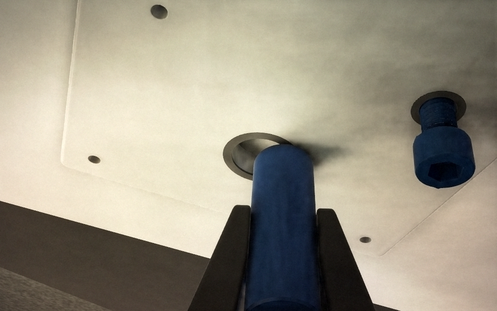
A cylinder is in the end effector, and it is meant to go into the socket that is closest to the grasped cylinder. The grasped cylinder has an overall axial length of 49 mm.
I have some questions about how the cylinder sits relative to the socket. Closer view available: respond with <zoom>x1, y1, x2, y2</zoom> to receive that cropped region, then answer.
<zoom>120, 10, 420, 310</zoom>
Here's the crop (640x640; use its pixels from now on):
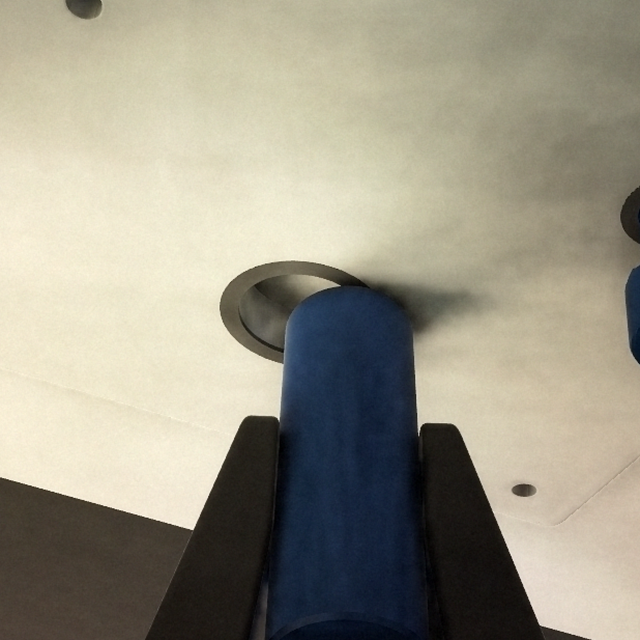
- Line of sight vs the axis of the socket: 51°
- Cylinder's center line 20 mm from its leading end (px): (348, 446)
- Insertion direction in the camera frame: [0.12, -0.77, 0.63]
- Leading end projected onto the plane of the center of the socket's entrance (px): (350, 316)
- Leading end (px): (349, 332)
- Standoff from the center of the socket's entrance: 2.6 mm
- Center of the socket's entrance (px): (302, 317)
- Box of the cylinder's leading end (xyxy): [285, 283, 412, 377]
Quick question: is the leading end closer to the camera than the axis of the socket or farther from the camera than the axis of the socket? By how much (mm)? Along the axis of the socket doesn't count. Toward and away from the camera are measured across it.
1.4 mm closer
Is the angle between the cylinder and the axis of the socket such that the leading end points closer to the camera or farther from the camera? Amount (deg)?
10° farther
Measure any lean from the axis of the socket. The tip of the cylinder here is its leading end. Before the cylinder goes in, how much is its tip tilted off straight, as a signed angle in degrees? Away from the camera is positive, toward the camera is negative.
+10°
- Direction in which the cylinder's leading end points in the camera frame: [0.05, -0.65, 0.76]
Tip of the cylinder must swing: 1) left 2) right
2
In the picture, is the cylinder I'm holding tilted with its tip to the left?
Yes
